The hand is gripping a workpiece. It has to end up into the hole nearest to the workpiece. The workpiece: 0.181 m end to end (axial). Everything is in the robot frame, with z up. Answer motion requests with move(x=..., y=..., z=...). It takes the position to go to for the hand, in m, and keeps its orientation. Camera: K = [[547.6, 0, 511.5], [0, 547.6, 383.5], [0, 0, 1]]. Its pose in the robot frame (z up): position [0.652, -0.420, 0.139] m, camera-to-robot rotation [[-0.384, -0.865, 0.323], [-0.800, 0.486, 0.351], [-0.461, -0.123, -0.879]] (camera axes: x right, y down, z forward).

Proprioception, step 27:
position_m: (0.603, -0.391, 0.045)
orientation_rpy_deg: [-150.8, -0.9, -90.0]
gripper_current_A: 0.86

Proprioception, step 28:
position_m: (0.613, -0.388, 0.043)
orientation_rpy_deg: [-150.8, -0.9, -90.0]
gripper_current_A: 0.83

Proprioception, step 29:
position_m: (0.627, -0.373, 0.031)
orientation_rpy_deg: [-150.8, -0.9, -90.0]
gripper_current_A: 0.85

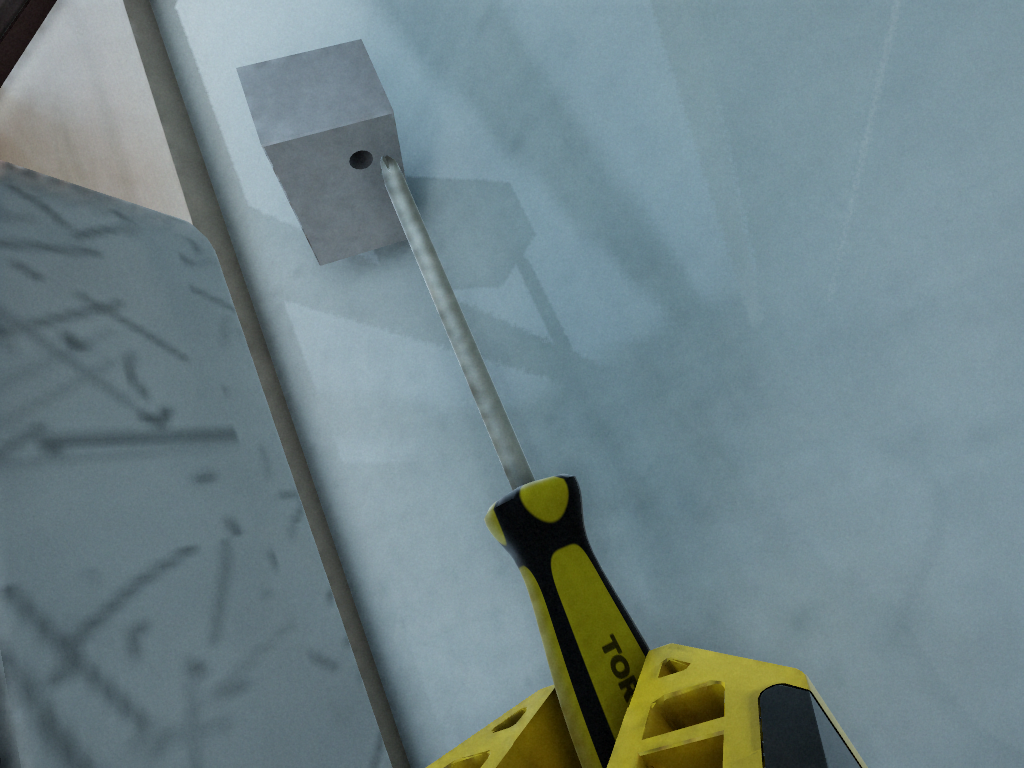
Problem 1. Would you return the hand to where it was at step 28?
move(x=0.613, y=-0.388, z=0.043)

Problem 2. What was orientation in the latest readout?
[-150.8, -0.9, -90.0]

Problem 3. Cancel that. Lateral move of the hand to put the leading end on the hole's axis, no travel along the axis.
move(x=0.627, y=-0.366, z=0.030)

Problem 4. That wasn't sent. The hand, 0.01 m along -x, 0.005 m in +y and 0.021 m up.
move(x=0.617, y=-0.368, z=0.052)
